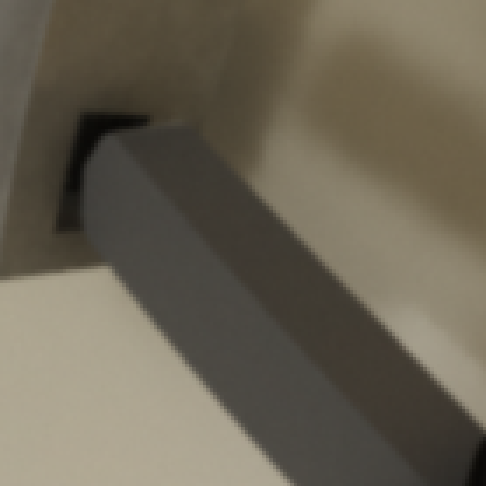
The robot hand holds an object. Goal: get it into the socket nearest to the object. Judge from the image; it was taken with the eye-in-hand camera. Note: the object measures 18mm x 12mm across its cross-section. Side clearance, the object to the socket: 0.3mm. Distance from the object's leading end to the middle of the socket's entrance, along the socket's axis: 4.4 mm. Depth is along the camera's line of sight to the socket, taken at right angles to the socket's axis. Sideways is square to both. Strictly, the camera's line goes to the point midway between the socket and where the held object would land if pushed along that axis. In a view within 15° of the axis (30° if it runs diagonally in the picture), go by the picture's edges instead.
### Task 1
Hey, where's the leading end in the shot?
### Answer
[119, 161]

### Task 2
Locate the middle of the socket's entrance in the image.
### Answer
[101, 173]

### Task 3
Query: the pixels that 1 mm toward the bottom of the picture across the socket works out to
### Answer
6.8

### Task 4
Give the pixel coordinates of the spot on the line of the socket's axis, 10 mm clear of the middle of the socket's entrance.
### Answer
[139, 202]

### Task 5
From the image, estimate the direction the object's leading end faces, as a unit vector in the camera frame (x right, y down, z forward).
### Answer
[-0.68, -0.67, 0.30]

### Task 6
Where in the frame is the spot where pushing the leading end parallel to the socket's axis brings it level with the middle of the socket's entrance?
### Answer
[103, 150]

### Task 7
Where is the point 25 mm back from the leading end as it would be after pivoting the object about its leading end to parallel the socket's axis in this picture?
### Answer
[236, 243]

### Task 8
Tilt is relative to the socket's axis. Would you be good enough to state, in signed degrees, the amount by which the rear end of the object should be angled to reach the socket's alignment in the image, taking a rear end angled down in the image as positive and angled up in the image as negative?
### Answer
-11°

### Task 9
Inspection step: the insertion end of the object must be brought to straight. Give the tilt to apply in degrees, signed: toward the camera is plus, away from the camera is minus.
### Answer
-9°

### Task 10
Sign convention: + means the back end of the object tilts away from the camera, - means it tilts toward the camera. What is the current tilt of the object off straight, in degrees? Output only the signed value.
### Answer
+9

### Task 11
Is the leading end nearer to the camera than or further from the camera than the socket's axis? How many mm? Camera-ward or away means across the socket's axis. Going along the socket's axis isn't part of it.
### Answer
2.5 mm nearer

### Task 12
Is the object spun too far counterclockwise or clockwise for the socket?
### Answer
Counterclockwise
